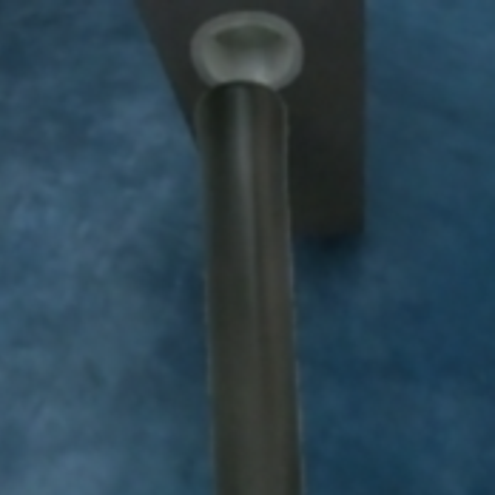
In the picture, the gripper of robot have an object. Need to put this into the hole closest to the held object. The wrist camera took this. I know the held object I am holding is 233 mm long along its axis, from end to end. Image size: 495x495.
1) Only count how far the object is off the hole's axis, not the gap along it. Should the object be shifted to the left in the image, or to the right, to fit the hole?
It should be shifted to the right.
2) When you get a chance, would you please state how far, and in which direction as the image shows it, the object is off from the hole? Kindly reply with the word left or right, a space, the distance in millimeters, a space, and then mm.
left 1.9 mm
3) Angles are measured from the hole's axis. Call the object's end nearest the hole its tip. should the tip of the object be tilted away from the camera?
yes
